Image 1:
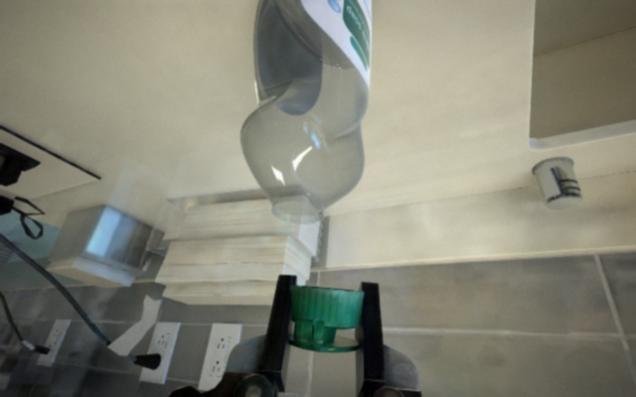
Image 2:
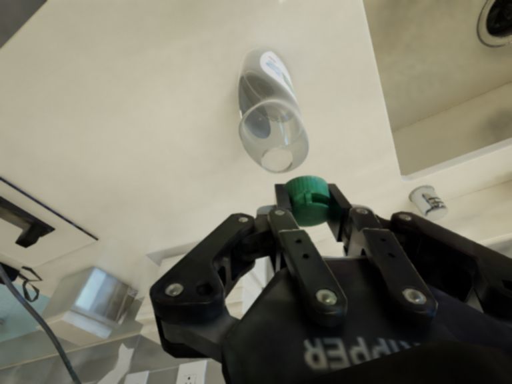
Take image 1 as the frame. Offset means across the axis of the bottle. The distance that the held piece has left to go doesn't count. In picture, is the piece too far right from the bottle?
Yes
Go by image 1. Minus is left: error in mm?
15.8 mm
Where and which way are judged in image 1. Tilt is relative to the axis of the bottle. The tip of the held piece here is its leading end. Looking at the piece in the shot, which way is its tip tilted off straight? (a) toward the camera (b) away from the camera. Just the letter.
a
